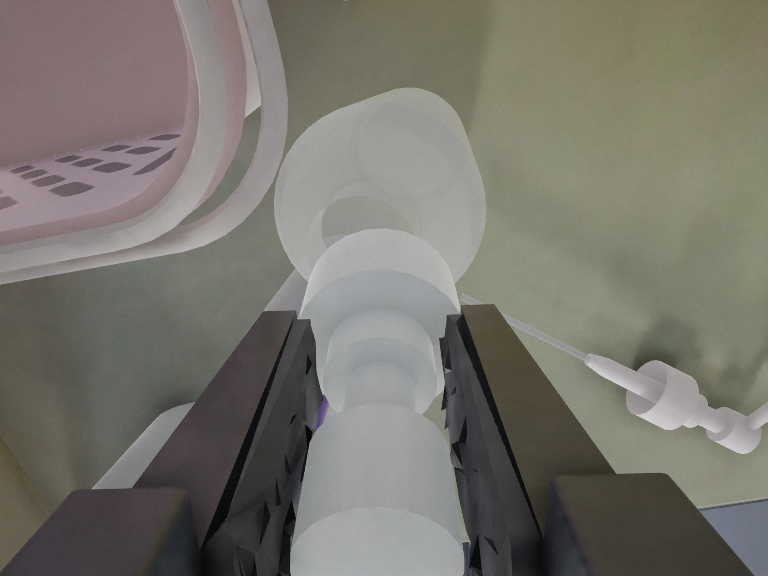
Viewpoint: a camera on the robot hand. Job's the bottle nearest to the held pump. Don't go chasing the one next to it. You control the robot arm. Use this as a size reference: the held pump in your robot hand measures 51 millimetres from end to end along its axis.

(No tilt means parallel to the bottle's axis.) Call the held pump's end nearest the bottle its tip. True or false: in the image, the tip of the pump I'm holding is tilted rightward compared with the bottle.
False
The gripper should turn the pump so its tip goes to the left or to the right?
So the tip goes to the right.
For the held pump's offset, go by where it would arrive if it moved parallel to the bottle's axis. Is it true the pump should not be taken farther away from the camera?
Yes
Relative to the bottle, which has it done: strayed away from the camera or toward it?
away
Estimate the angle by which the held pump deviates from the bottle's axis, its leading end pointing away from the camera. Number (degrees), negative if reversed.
-6
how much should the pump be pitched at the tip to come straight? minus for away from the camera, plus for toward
-6°
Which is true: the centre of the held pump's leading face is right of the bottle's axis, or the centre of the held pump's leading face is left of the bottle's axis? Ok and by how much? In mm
right, 5.8 mm
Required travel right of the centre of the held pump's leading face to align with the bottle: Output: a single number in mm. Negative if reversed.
-5.8
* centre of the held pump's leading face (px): (381, 295)
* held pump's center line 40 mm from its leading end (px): (375, 486)
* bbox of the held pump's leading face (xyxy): [308, 227, 454, 354]
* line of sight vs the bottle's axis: 17 deg
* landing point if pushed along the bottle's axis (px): (389, 265)
